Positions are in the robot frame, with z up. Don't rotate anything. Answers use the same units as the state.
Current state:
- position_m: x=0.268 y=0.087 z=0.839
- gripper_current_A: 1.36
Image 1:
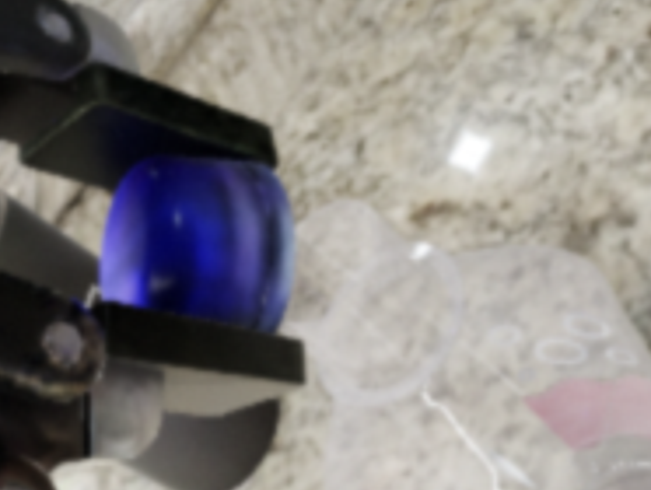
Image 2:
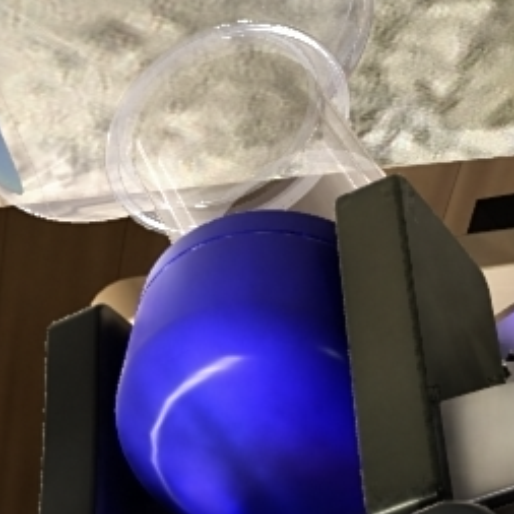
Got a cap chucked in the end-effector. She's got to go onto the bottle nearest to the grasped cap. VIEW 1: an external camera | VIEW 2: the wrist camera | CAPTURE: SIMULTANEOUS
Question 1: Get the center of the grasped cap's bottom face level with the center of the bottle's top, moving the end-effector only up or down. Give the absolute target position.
x=0.268 y=0.087 z=0.826
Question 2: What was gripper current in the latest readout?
1.36 A
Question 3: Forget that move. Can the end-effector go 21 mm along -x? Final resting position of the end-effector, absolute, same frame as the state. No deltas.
x=0.247 y=0.087 z=0.839
